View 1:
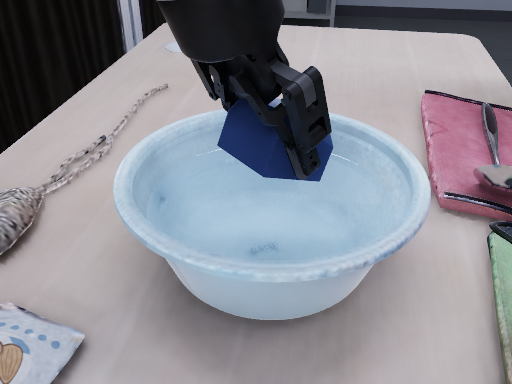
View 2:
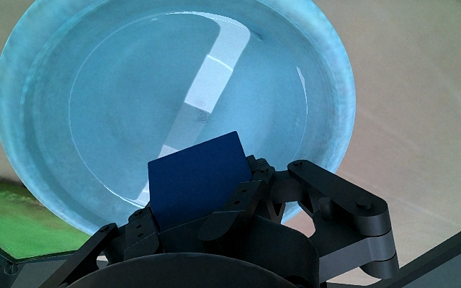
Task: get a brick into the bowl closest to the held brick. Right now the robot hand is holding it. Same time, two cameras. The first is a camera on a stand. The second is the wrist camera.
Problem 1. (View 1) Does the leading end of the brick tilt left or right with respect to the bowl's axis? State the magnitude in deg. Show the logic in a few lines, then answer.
Leading end at (268, 163)
30 mm back along its center line: (280, 130)
If it were straight, that would be at (269, 131)
The difference has a component of 11.6 px right
At about 1.23 px/mm, that's 11.6 / 1.23 = 9.4 mm
Its rear end leans asin(9.4 / 30) = 18° that way, so its leading end points left
=> Left, 18°

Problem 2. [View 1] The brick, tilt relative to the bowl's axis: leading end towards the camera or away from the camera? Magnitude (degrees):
Towards, 15°

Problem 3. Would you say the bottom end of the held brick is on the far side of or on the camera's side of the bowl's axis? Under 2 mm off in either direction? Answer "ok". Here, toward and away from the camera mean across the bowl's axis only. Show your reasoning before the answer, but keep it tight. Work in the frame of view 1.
View 1: leading end at (268, 163), bowl at (270, 181)
View 2: leading end at (205, 165), bowl at (201, 155)
Let g be the gap along the axis, d the offset away from view 1's camera, and s the offset to the right in view 1
s ≈ -2.4 mm
In view 1 it looks 14.4 mm out along the axis: 0.85 g + 0.53 d = 14.4
In view 2 it looks 2.0 mm across the axis (right is positive): 0.93 d - 0.37 s = 2.0
Solving: g = 16.2 mm, d = 1.2 mm
=> ok
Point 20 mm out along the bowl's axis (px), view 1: (271, 160)
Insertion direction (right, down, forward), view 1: [0.00, 0.83, 0.55]
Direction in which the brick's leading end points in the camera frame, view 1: [-0.32, 0.89, 0.31]
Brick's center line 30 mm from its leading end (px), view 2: (213, 202)
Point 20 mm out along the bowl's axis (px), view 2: (202, 170)
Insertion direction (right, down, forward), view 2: [-0.17, -0.55, 0.82]
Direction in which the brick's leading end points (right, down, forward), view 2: [-0.26, -0.82, 0.52]
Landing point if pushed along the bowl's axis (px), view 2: (203, 153)
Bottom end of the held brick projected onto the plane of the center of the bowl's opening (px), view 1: (268, 180)

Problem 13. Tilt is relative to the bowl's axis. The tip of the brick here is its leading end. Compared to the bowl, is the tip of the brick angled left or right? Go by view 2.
Left.

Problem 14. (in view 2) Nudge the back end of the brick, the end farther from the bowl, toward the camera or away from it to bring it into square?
Toward the camera
